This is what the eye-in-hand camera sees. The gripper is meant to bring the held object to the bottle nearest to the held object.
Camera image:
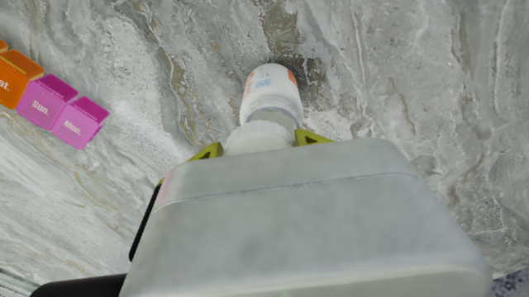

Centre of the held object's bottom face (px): (260, 154)
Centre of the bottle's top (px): (271, 133)
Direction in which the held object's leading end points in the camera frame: [-0.02, -0.43, 0.90]
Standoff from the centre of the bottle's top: 18.3 mm
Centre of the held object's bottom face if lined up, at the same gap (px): (271, 149)
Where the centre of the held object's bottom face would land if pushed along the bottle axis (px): (261, 137)
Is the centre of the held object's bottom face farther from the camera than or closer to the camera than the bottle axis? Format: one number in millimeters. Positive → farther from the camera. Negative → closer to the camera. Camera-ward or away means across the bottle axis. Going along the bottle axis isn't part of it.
3.5
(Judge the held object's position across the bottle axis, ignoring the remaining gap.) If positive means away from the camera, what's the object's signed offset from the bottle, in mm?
+3.5 mm
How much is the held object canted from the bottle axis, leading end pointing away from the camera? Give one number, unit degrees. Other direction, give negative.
7
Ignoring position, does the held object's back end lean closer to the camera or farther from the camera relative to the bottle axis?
Closer
